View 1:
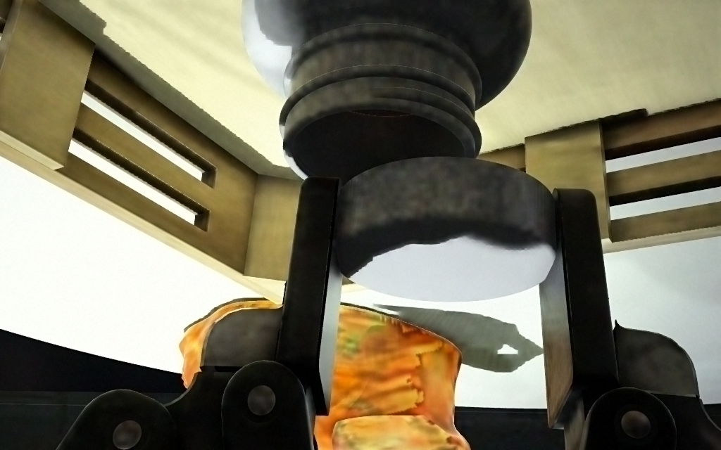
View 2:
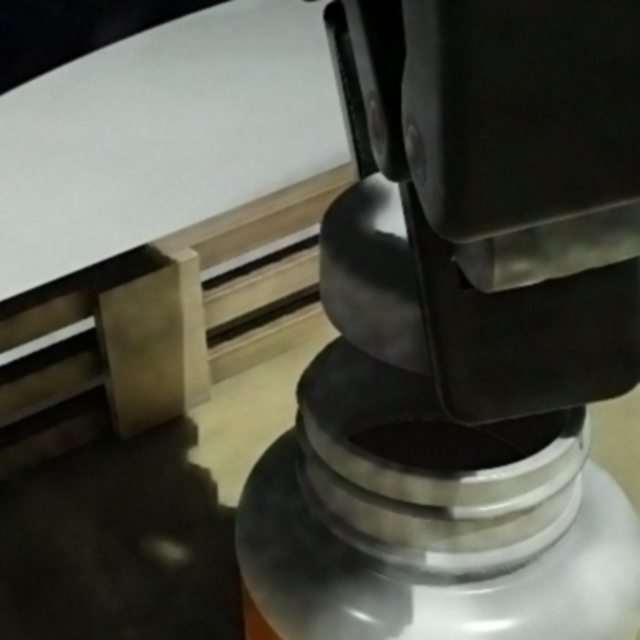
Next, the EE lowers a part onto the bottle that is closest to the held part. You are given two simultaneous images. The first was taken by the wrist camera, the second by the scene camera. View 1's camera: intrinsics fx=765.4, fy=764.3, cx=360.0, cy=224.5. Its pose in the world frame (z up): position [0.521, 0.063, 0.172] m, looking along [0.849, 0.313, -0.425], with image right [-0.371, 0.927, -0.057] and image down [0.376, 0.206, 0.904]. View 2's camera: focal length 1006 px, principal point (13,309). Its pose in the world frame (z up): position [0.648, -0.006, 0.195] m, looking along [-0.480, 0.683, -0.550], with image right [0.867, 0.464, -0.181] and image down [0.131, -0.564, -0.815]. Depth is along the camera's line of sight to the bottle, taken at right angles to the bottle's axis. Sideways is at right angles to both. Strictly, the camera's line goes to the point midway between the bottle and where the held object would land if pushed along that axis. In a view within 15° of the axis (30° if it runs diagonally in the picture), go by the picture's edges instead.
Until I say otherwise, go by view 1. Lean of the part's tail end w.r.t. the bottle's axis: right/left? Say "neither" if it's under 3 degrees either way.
neither
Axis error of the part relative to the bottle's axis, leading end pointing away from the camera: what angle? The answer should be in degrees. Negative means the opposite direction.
0
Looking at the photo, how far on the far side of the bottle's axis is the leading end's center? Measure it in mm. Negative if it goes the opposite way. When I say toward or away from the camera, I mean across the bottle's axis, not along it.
7.4
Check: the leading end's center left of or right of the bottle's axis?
Right
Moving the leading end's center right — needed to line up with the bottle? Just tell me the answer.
No
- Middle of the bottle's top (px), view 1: (378,158)
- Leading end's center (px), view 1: (443,211)
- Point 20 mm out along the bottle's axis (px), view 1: (372,259)
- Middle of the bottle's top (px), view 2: (437,388)
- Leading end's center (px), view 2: (471,291)
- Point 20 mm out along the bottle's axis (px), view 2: (446,263)
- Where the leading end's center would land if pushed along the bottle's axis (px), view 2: (467,328)
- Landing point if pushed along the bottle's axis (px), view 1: (444,180)
